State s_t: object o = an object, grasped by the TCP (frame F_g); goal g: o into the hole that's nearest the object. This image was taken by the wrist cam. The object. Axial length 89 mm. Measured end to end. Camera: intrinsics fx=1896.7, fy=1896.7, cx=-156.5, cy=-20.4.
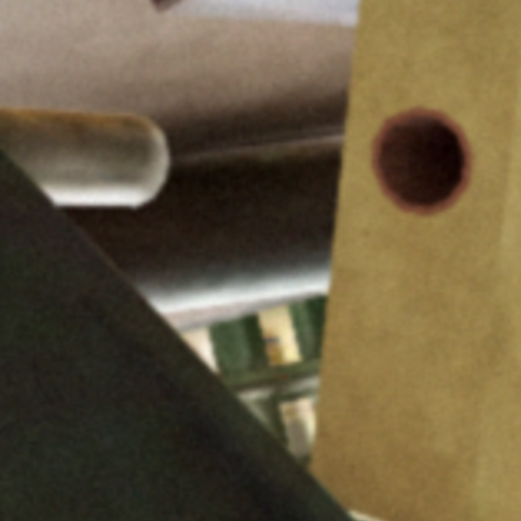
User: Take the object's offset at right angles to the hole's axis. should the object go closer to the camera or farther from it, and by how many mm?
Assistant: closer to the camera, 1.8 mm
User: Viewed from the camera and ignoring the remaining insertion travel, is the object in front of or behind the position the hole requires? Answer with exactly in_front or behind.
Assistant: behind
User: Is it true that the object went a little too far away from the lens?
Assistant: Yes
